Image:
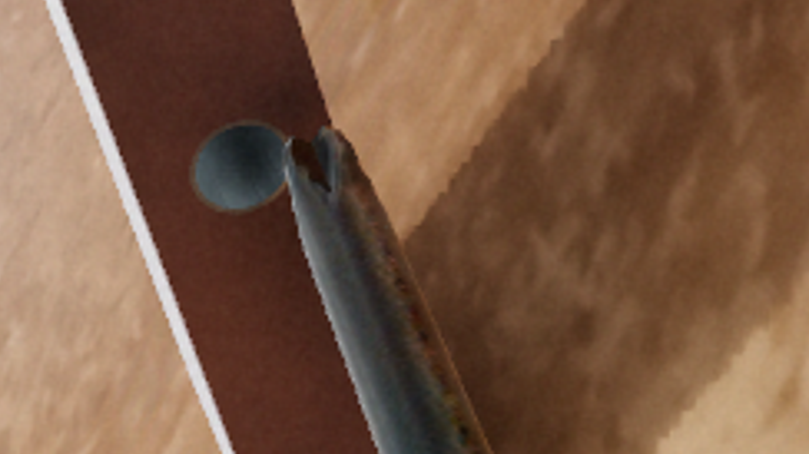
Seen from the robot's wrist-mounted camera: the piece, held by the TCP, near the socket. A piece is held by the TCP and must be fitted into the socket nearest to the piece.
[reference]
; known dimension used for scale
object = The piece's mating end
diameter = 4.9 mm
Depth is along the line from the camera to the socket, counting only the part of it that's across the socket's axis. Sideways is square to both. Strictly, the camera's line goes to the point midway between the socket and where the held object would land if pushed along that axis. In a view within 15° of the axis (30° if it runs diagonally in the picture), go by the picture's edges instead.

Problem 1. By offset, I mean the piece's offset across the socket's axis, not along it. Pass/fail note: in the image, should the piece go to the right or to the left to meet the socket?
To the left
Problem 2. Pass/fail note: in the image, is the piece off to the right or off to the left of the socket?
Off to the right
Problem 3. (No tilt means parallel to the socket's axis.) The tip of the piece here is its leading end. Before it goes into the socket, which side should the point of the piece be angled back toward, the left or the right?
It should be angled back toward the left.
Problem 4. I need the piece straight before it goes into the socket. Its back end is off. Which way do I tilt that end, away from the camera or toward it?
Away from the camera.
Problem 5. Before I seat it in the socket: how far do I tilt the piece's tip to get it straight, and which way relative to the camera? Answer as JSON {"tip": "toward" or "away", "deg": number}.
{"tip": "toward", "deg": 5.1}
